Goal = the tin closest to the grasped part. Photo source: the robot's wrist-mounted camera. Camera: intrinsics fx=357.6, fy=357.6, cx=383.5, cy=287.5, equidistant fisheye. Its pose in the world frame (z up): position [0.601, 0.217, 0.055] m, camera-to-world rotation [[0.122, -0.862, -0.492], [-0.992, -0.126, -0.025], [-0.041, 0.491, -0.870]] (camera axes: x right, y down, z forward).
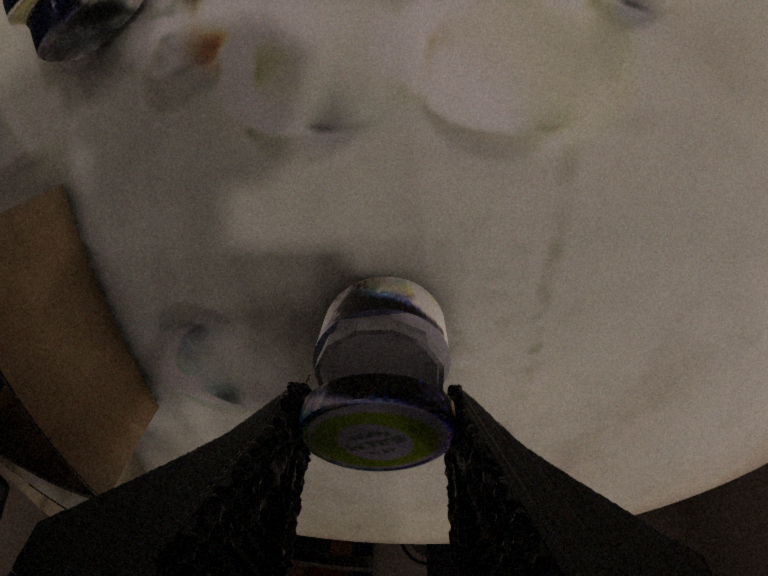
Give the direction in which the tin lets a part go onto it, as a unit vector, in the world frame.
[0.00, 0.00, -1.00]

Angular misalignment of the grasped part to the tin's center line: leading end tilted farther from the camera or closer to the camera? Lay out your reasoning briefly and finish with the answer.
Leading end at (377, 420)
10 mm back along its center line: (375, 453)
If it were straight, that would be at (374, 450)
The difference has a component of 3.3 px farther from the camera
At about 2.21 px/mm, that's 3.3 / 2.21 = 1.5 mm
Its back end leans asin(1.5 / 10) = 9° that way, so its leading end points closer to the camera
Final answer: Closer

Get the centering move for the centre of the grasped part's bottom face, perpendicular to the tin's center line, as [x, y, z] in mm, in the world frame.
[5.8, 0.4, 0.0]

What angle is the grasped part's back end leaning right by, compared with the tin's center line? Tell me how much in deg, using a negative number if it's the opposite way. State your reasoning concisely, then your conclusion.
Leading end at (377, 420)
10 mm back along its center line: (375, 453)
If it were straight, that would be at (374, 450)
The difference has a component of 1.0 px right
At about 4.09 px/mm, that's 1.0 / 4.09 = 0.2 mm
Its back end leans asin(0.2 / 10) = 1° that way, so its leading end points left
Final answer: 1

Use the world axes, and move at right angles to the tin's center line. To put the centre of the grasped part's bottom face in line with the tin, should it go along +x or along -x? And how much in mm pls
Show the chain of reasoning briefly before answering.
Move right ≈ -0.1 mm, along [0.06, -1.00, 0.00]
Move farther from the camera ≈ -5.8 mm, along [-1.00, -0.06, 0.00]
x: -0.1 × 0.06 + -5.8 × -1.0 = 5.8 mm
Final answer: +x, 5.8 mm

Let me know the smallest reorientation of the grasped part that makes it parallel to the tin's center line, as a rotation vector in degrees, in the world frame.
[-2, 8, 0]

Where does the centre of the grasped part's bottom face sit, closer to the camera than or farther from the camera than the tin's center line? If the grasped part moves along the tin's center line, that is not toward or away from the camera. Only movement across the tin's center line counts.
Farther
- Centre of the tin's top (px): (379, 381)
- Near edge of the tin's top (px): (383, 328)
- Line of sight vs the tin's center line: 45 degrees
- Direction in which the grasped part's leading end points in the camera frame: [0.02, -0.62, 0.79]
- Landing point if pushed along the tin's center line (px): (378, 396)
